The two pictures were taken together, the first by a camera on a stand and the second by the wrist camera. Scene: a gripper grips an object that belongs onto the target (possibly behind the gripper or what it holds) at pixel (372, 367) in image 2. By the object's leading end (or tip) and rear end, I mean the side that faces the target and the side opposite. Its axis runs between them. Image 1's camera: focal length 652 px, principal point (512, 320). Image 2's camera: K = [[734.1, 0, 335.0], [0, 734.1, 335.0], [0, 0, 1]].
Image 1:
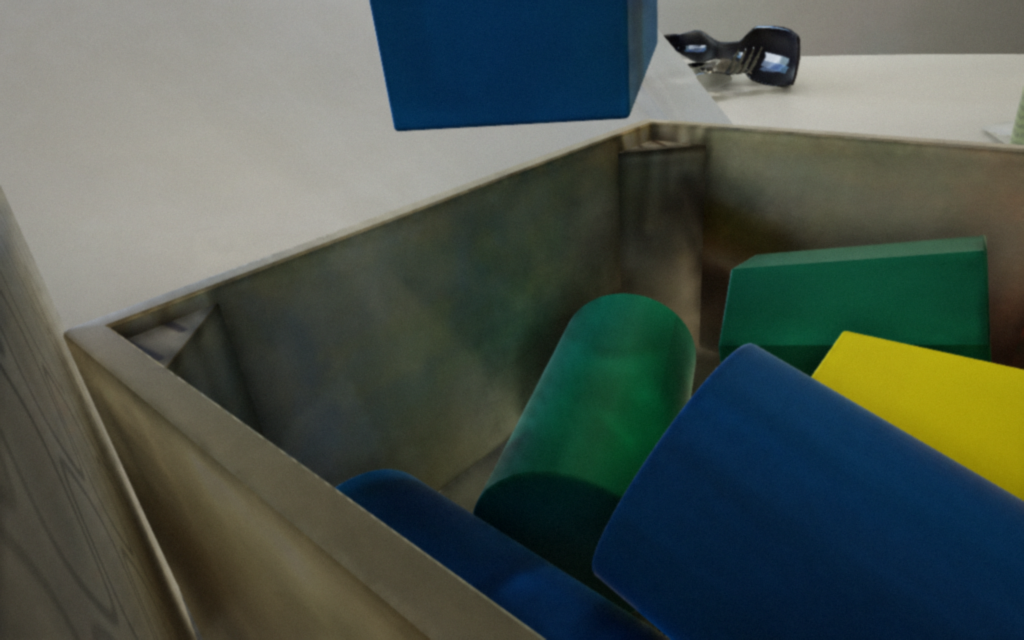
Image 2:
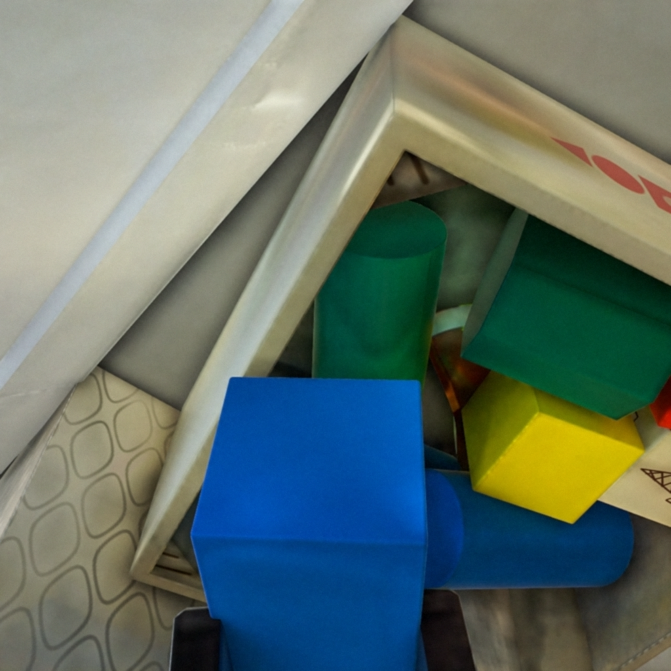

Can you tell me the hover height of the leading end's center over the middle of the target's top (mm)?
46
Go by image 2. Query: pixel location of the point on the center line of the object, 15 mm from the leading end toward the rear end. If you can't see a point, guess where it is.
(324, 574)
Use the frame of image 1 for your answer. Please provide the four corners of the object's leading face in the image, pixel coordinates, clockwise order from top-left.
(393, 132), (508, 57), (657, 45), (629, 119)
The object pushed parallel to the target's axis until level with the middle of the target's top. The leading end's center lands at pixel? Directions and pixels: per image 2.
(340, 339)
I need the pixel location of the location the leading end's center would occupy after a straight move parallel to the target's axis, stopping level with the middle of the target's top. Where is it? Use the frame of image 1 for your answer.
(566, 339)
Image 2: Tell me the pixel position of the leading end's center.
(330, 499)
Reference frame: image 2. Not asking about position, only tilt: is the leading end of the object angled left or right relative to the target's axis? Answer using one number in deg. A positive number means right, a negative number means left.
1
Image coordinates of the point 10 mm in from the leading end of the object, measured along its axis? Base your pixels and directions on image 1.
(546, 9)
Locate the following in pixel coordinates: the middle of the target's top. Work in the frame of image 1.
(600, 363)
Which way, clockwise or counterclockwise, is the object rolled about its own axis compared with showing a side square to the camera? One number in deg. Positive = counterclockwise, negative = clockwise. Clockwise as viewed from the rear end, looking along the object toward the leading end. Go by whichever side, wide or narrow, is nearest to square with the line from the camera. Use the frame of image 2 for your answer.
5
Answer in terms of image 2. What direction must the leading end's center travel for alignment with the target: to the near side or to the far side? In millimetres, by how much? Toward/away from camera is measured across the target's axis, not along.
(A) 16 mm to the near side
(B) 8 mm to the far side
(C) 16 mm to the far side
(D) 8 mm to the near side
B
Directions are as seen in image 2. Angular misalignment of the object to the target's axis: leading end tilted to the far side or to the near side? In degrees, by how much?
2° to the near side
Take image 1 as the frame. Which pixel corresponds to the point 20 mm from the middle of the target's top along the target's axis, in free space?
(597, 257)
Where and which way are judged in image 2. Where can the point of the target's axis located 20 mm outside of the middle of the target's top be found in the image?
(372, 427)
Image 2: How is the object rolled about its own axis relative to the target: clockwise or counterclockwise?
counterclockwise
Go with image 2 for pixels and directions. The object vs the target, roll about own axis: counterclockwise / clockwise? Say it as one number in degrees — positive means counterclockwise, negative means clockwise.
4
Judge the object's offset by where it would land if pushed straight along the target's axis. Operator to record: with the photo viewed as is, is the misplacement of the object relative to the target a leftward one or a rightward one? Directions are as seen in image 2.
Leftward
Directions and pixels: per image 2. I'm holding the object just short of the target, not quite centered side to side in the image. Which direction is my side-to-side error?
Leftward.
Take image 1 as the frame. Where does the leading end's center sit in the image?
(552, 79)
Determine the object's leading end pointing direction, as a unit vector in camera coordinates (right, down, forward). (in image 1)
[0.11, 0.87, 0.48]
